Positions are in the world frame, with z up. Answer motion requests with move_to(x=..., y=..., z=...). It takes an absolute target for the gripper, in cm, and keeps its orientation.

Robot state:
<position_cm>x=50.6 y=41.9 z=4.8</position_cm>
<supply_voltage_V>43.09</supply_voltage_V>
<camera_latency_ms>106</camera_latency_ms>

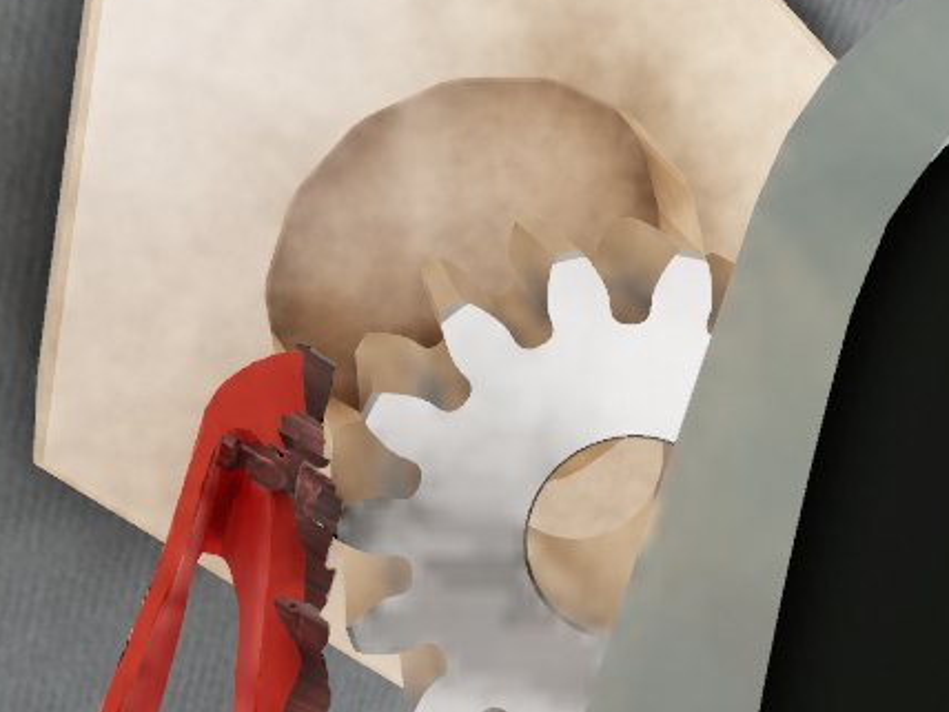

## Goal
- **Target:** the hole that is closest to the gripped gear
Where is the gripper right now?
x=50.6 y=41.9 z=4.8
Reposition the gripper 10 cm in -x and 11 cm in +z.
move_to(x=40.6, y=41.9, z=15.8)
